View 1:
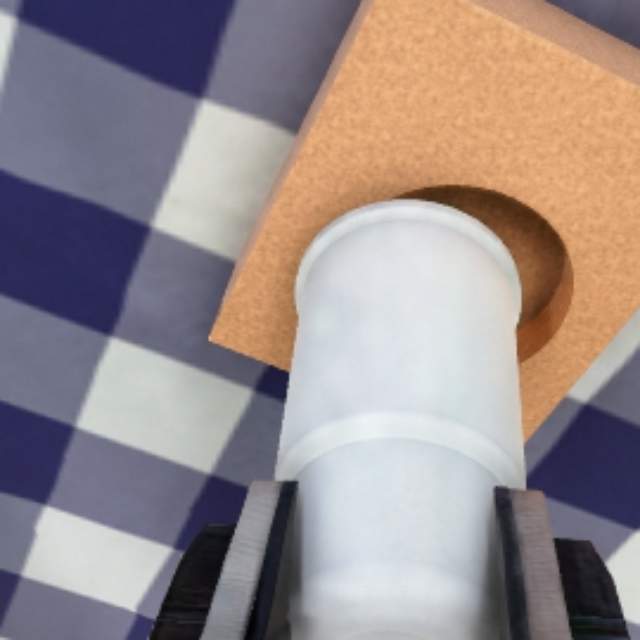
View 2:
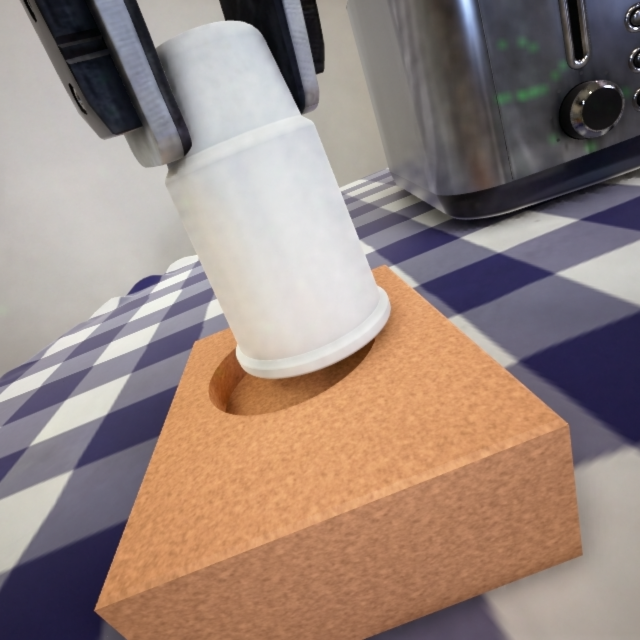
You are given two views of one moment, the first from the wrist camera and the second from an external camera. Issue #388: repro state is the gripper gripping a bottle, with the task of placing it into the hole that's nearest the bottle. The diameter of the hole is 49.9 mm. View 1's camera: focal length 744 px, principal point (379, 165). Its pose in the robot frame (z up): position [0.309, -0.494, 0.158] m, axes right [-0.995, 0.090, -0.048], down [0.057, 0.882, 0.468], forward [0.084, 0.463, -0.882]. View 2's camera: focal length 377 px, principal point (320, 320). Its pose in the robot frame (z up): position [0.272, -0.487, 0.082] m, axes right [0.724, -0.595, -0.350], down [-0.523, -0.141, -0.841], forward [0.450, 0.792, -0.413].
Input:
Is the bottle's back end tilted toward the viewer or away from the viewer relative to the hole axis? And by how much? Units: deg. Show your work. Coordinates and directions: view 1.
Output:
Leading end at (407, 293)
50 mm back along its center line: (398, 509)
If it were straight, that would be at (402, 507)
The difference has a component of 1.9 px away from the viewer
At about 4.63 px/mm, that's 1.9 / 4.63 = 0.4 mm
Its back end leans asin(0.4 / 50) = 0° that way
=> 0°
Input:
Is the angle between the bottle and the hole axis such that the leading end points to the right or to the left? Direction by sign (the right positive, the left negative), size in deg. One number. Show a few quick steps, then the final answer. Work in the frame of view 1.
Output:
Leading end at (407, 293)
50 mm back along its center line: (398, 509)
If it were straight, that would be at (402, 507)
The difference has a component of 4.2 px to the left
At about 6.92 px/mm, that's 4.2 / 6.92 = 0.6 mm
Its back end leans asin(0.6 / 50) = 1° that way, so its leading end points to the right
=> 1
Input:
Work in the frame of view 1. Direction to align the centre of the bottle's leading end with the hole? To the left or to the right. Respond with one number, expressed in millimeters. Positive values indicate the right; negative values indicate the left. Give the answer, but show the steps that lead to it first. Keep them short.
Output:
Leading end at (407, 293), hole at (450, 290)
Gap along the axis ≈ 2.0 mm
Pushed straight in, it lands at (407, 287)
Its miss has a component of 42.8 px to the left
Scale that way ≈ 4.87 px/mm
Offset = 42.8 / 4.87 = 8.8 mm
=> 8.8
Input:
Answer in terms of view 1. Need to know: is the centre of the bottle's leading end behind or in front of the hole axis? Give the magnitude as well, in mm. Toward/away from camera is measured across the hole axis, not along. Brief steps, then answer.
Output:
View 1: leading end at (407, 293), hole at (450, 290)
View 2: leading end at (313, 329), hole at (290, 351)
Let g be the gap along the axis, d the offset away from view 1's camera, and s the offset to the right in view 1
s ≈ -8.8 mm
In view 1 it looks 0.1 mm out along the axis: 0.61 g + 0.79 d + 0.04 s = 0.1
In view 2 it looks 2.7 mm out along the axis: 0.89 g + 0.42 d - 0.16 s = 2.7
Solving: g = 1.9 mm, d = -0.9 mm
=> in front, 0.9 mm
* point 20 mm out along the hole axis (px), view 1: (454, 358)
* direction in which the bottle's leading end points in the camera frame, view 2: [0.35, 0.85, 0.40]
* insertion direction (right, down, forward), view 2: [0.35, 0.84, 0.41]
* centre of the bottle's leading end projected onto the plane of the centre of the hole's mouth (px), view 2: (316, 335)
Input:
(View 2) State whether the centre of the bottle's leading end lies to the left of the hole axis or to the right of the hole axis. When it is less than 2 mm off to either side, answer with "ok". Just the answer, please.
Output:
right
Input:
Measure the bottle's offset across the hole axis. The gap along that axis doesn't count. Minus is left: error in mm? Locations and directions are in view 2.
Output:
8.5 mm
